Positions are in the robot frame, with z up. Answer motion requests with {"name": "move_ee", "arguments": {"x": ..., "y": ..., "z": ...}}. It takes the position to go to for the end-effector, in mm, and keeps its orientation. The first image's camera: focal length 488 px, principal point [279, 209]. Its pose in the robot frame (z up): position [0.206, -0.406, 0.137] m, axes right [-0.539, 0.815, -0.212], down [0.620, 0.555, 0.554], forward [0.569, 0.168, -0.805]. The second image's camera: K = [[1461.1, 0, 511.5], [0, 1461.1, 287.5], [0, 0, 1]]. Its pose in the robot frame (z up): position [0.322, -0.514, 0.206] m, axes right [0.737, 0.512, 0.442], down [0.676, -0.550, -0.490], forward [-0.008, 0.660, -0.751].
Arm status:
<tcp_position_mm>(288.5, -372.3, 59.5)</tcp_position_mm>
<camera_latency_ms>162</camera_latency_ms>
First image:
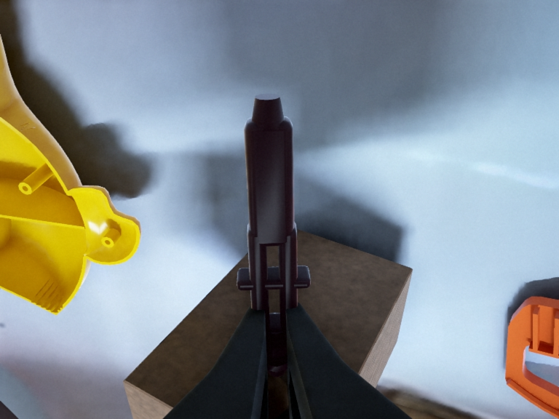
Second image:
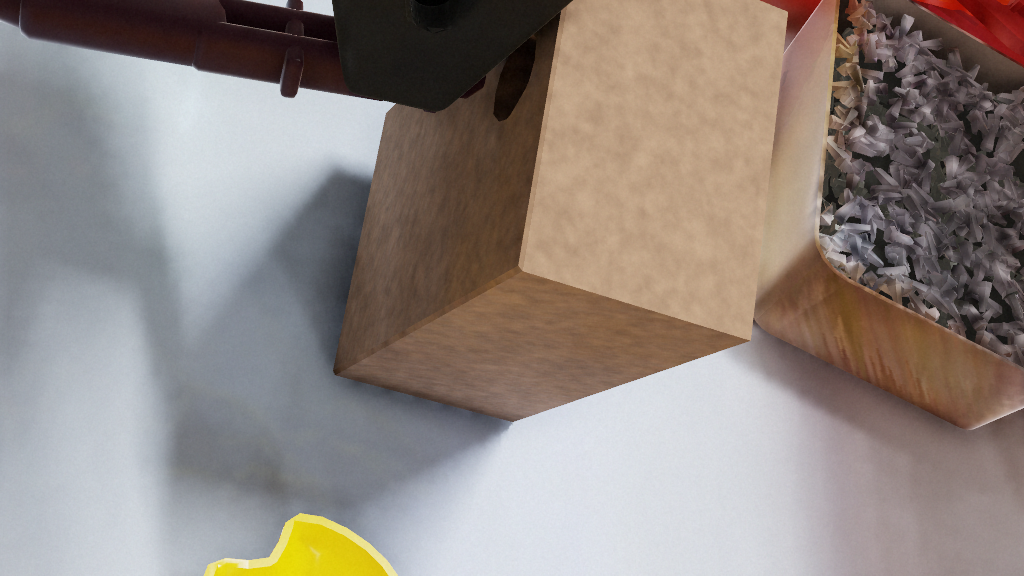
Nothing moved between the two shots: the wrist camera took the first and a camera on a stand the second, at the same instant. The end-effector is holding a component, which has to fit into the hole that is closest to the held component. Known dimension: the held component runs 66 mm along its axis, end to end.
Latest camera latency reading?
162 ms
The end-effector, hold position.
{"name": "move_ee", "arguments": {"x": 288.5, "y": -372.3, "z": 59.5}}
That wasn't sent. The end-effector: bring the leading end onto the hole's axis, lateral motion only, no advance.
{"name": "move_ee", "arguments": {"x": 289.7, "y": -374.1, "z": 64.3}}
